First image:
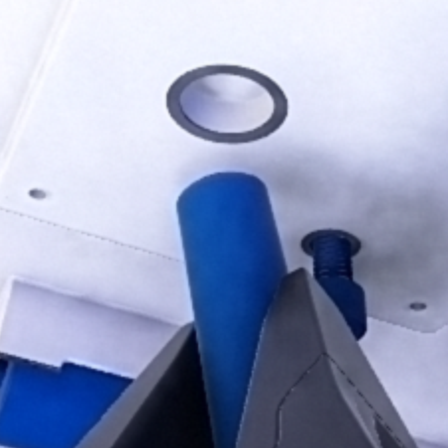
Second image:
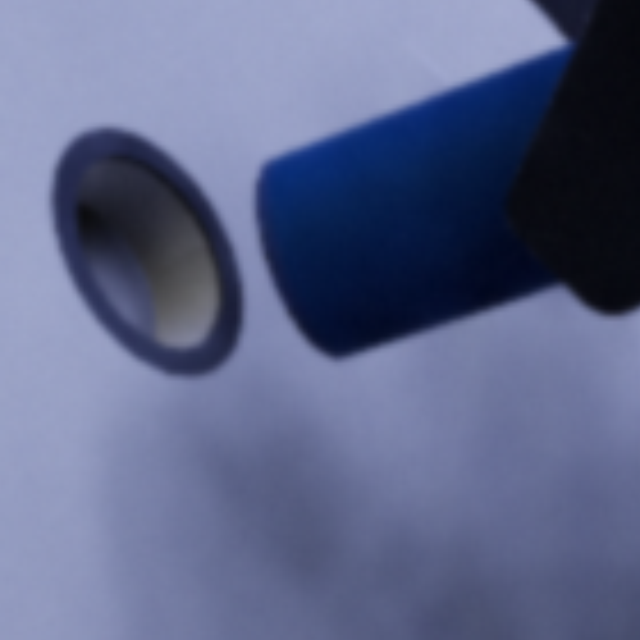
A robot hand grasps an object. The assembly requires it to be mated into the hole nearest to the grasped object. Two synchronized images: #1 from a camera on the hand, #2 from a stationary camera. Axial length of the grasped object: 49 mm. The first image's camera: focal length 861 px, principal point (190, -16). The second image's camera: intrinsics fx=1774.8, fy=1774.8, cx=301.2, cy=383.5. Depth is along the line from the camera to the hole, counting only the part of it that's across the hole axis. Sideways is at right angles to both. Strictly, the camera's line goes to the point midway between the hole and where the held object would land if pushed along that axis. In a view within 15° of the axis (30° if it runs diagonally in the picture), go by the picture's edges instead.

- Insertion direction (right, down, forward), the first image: [0.10, -0.67, 0.74]
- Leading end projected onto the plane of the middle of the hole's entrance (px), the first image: (227, 131)
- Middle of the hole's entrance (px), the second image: (152, 251)
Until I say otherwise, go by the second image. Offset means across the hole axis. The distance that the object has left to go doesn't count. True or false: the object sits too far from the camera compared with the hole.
False
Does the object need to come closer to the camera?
No.
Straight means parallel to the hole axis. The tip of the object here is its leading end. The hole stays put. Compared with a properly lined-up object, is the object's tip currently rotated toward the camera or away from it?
The tip is rotated 12° toward the camera.
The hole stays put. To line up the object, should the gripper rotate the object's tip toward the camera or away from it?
Rotate the tip 12° away from the camera.
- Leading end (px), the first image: (221, 197)
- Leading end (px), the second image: (302, 260)
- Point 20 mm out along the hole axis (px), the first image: (218, 200)
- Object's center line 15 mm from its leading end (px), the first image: (238, 276)
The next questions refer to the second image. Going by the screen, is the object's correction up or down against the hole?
The correction is up on the screen.
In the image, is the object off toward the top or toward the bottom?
Bottom
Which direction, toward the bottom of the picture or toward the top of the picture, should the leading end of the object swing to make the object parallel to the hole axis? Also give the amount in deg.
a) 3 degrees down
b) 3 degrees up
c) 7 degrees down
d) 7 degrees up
c
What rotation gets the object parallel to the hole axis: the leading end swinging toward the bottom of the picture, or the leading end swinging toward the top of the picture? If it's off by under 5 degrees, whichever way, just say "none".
Down
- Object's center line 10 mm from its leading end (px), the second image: (421, 217)
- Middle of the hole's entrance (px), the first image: (226, 106)
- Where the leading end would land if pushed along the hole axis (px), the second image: (165, 330)
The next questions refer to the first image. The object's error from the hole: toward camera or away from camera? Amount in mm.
Away from camera, 7.2 mm.
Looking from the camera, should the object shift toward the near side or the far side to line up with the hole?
Near side
